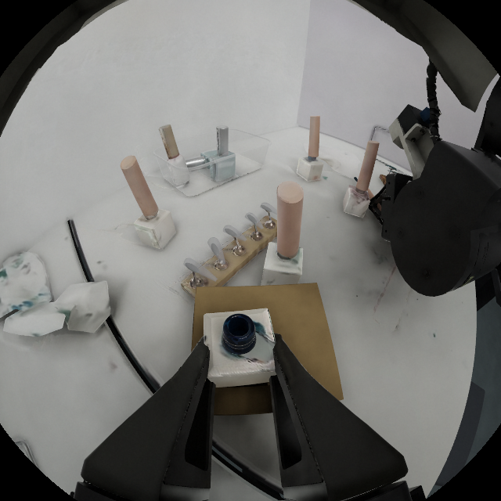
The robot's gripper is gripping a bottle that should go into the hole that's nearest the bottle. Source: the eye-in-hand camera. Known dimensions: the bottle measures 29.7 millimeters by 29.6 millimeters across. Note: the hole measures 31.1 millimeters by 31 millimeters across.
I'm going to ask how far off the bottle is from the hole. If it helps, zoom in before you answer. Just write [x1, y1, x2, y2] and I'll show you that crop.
[180, 300, 310, 430]
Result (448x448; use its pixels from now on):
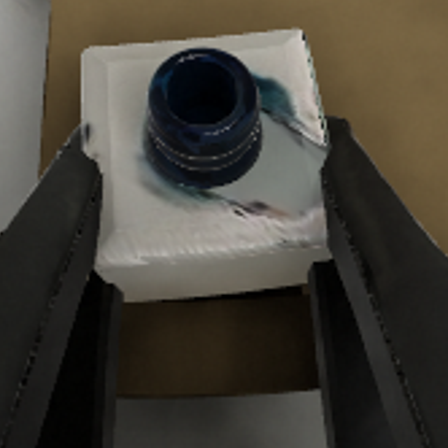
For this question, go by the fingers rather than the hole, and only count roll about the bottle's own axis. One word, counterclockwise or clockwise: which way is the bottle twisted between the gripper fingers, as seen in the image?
counterclockwise
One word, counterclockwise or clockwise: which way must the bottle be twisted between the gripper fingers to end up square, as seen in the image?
clockwise
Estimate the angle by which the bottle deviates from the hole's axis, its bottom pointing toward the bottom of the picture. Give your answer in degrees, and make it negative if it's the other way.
4.6
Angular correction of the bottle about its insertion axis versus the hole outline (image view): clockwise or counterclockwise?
clockwise
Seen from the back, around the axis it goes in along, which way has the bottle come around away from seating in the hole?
Counterclockwise
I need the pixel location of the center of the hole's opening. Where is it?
[212, 204]
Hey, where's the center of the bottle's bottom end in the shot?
[209, 203]
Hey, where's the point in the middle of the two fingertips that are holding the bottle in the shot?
[212, 149]
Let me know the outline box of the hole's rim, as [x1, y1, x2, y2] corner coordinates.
[112, 108, 322, 301]
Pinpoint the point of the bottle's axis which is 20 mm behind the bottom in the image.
[206, 160]
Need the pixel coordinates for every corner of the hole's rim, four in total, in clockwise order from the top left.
[112, 114], [303, 108], [322, 293], [112, 301]
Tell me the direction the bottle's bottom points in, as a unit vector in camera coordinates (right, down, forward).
[-0.02, 0.73, 0.69]
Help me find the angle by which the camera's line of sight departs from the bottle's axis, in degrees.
16.9 deg
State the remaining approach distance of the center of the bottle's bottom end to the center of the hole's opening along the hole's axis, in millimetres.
Can't tell exactly from nearly end-on: about 0 to 10 mm. A look from the side would help.
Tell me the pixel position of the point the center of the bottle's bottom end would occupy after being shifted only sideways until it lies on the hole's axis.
[212, 202]
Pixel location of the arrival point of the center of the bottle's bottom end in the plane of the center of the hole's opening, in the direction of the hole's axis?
[209, 206]
